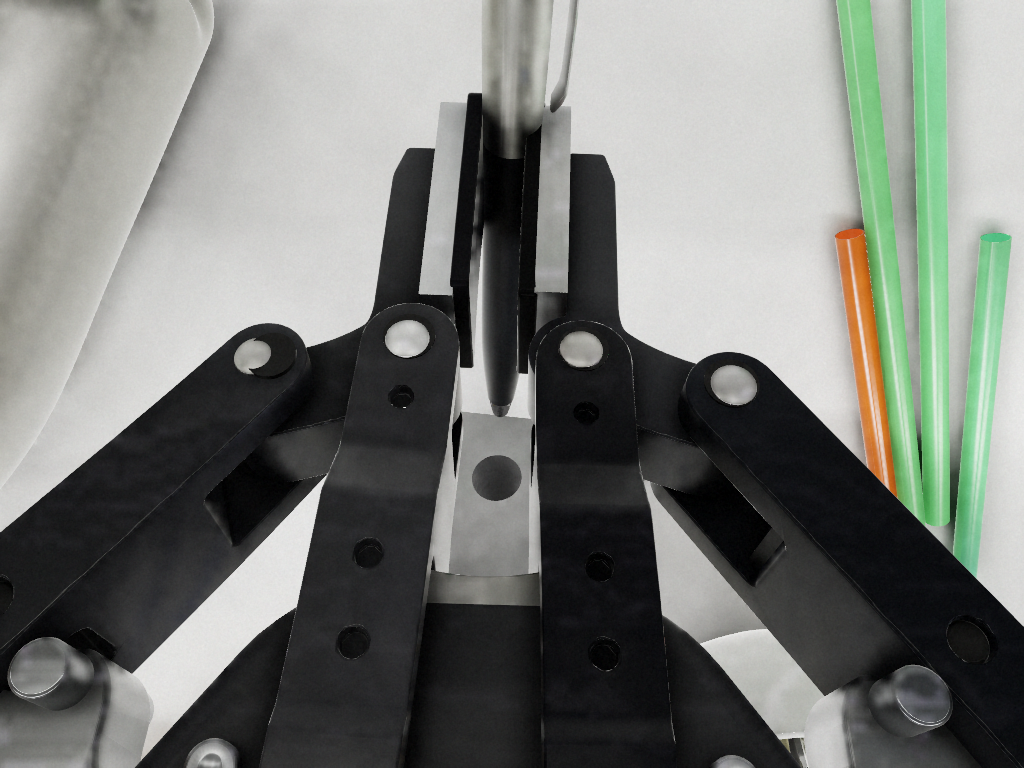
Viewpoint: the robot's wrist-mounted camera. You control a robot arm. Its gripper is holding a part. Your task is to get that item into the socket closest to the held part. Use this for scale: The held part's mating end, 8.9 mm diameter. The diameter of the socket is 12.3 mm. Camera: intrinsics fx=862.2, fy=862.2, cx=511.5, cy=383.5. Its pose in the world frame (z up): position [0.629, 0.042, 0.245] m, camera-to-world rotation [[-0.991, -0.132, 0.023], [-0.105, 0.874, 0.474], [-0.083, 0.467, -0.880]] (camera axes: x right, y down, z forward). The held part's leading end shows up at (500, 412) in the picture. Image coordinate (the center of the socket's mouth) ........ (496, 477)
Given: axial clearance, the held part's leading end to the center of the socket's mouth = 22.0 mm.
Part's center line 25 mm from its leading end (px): (503, 345)
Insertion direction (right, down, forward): [0.07, 0.51, 0.86]
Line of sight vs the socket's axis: 25°
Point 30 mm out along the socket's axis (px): (484, 420)
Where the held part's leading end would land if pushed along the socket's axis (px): (507, 454)

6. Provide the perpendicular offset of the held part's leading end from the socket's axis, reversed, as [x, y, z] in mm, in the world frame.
[1.9, 3.7, 5.5]

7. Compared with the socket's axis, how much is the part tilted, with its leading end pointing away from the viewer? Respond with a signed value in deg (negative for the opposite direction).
-3

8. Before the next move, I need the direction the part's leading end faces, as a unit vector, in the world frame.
[-0.02, 0.89, -0.45]

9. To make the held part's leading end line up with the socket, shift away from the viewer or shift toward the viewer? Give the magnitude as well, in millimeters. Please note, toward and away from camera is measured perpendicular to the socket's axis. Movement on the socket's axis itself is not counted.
5.7 mm toward

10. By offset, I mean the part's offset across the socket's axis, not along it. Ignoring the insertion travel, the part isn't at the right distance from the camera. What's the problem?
It's too far from the camera.

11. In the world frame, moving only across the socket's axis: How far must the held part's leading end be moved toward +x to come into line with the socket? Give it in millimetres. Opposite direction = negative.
1.9

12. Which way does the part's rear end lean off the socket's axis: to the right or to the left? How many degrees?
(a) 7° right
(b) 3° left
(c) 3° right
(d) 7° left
a
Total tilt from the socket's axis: 8°
